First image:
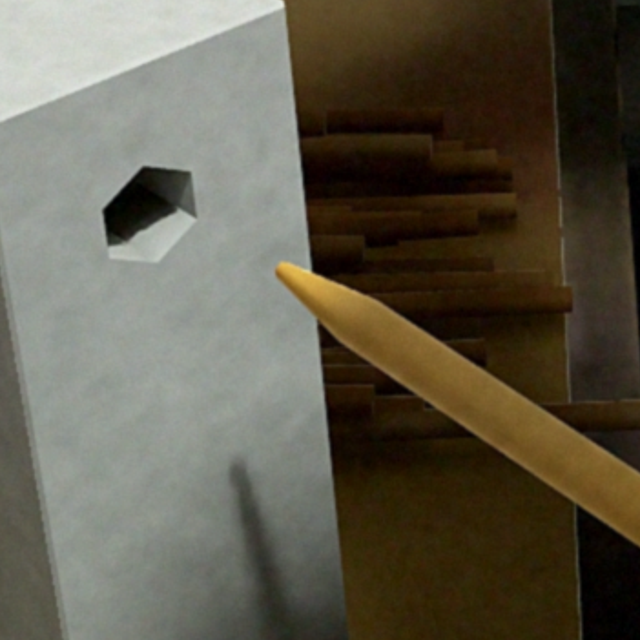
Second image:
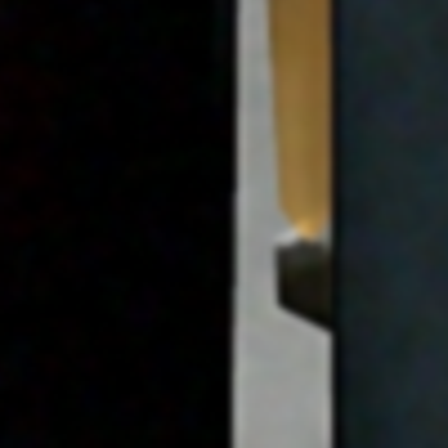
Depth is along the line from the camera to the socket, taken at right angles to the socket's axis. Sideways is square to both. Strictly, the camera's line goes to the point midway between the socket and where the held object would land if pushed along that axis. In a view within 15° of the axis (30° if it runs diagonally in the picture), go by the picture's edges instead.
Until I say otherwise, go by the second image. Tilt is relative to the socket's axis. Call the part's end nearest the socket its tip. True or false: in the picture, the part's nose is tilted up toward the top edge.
False
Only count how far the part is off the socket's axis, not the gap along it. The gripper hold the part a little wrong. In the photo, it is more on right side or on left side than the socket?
Left side
